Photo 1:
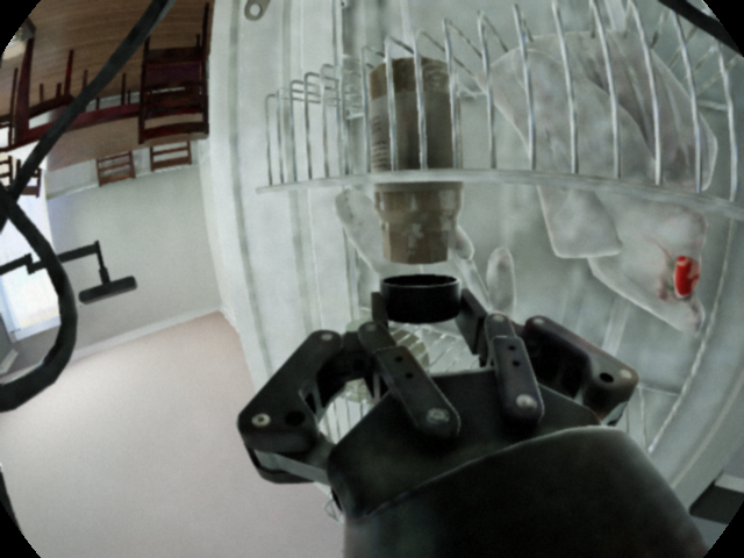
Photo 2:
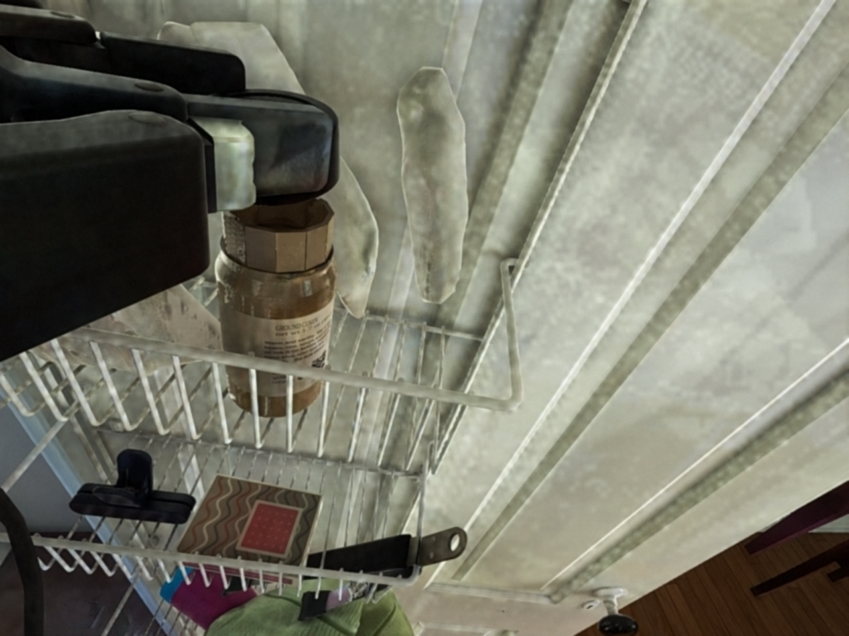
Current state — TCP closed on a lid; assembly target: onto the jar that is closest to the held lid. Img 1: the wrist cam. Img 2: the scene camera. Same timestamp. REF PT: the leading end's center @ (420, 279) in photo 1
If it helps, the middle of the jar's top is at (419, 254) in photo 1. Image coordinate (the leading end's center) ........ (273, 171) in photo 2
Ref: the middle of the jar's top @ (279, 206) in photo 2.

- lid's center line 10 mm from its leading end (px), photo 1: (420, 297)
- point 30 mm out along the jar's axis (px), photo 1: (420, 305)
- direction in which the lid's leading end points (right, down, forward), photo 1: [-0.04, -0.99, -0.15]
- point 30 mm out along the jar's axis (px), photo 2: (279, 118)
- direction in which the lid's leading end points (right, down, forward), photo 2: [-0.12, 0.68, 0.73]
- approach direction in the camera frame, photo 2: [-0.23, 0.76, 0.60]
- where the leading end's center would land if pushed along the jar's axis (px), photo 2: (273, 207)
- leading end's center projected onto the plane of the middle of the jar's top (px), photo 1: (419, 256)

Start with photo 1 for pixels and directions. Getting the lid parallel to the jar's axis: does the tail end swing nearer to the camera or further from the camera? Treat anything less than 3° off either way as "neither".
further

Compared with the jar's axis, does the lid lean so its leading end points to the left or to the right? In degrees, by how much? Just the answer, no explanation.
0.5° left

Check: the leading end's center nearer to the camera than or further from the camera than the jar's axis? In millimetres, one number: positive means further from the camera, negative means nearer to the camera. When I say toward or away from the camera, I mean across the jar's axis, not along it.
-3

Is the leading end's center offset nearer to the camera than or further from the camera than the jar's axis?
nearer

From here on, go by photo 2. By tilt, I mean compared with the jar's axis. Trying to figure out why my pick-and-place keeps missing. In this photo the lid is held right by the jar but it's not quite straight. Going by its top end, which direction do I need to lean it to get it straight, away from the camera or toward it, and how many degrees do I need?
Away from the camera, 6.5°

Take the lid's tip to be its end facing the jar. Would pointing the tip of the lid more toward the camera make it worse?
No
